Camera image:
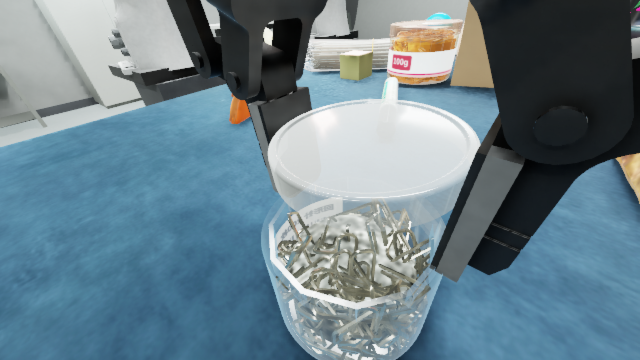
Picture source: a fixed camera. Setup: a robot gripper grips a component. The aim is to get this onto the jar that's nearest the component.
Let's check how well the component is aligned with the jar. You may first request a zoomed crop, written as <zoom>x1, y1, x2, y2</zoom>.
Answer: <zoom>160, 0, 520, 360</zoom>
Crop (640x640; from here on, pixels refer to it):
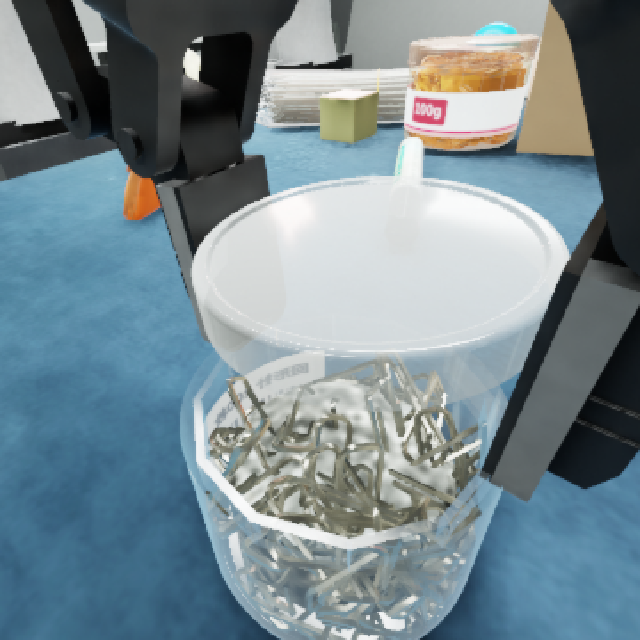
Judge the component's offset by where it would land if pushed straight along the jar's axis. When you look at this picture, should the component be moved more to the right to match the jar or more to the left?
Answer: left
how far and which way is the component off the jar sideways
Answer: 3.9 mm right
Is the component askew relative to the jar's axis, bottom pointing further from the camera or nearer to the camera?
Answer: further
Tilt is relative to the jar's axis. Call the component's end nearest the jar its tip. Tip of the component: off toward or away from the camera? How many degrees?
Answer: Away, 2°
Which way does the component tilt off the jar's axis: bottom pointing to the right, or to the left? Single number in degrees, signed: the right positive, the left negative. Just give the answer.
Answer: +2
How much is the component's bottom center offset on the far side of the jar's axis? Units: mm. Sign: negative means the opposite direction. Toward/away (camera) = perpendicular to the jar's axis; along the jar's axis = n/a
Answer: +13.2
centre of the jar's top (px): (339, 398)
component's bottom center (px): (365, 284)
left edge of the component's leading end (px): (209, 286)
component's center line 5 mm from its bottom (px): (365, 258)
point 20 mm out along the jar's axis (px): (340, 300)
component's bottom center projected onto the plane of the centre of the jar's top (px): (362, 350)
